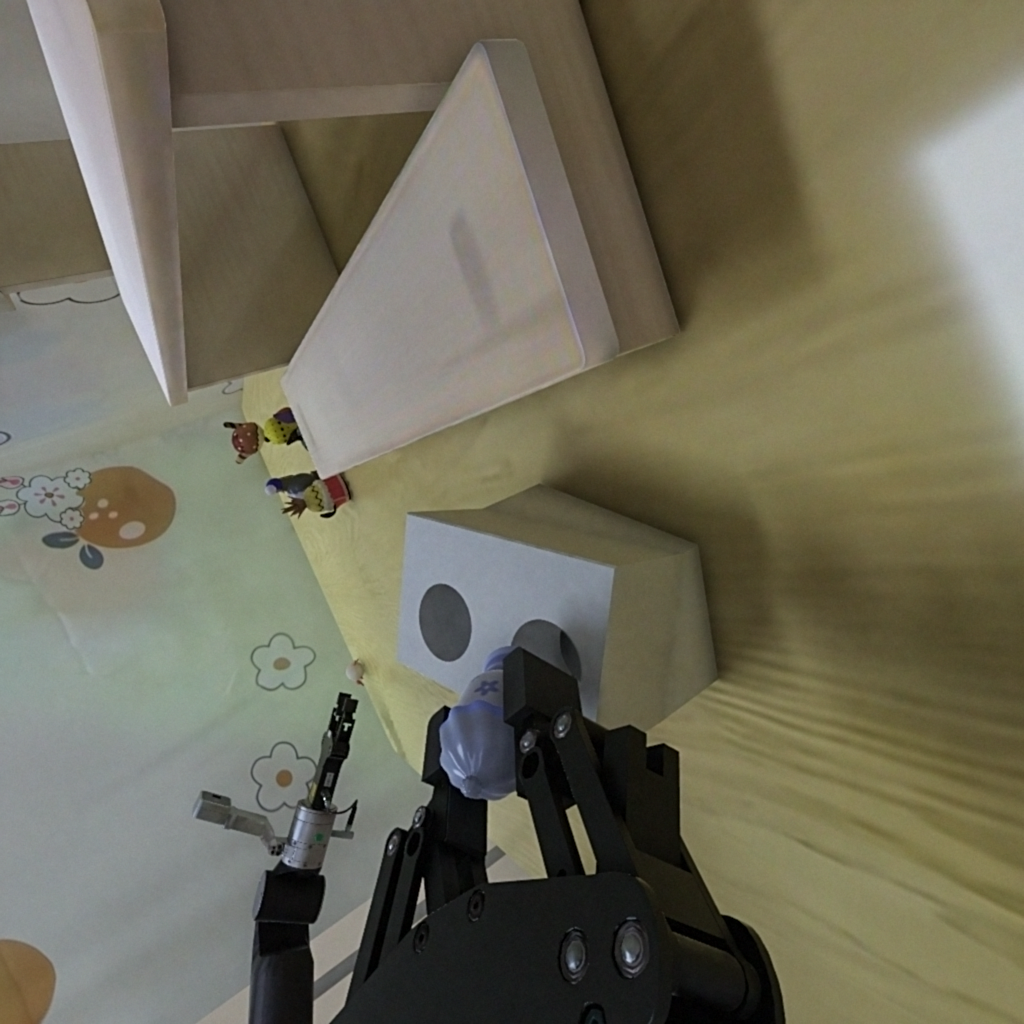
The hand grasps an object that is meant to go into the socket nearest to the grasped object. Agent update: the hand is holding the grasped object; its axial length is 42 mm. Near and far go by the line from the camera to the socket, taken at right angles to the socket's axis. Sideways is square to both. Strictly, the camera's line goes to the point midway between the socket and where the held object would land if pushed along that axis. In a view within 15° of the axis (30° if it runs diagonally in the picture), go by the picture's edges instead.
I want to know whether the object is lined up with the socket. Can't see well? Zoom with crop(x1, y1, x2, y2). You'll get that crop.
crop(340, 530, 650, 840)
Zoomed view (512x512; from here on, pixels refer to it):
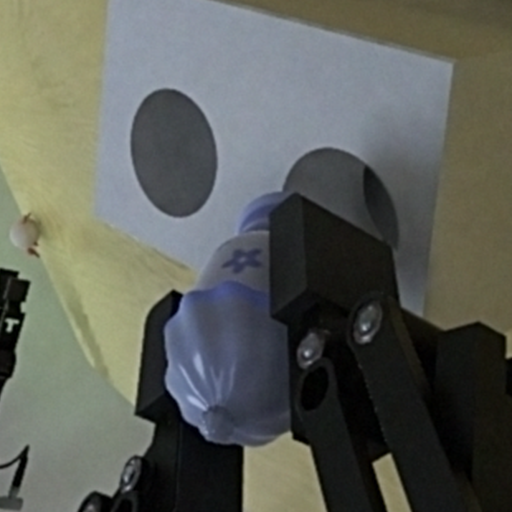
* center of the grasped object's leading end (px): (294, 241)
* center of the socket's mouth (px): (336, 223)
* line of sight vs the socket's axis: 42°
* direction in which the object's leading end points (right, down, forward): [0.26, -0.35, 0.90]
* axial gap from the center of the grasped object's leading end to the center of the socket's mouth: 12 mm
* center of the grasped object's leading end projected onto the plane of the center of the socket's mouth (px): (338, 225)
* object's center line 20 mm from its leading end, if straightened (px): (207, 273)

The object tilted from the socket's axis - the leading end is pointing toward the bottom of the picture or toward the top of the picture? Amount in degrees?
27° up

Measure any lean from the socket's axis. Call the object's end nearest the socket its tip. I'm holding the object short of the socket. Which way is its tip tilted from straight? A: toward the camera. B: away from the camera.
B
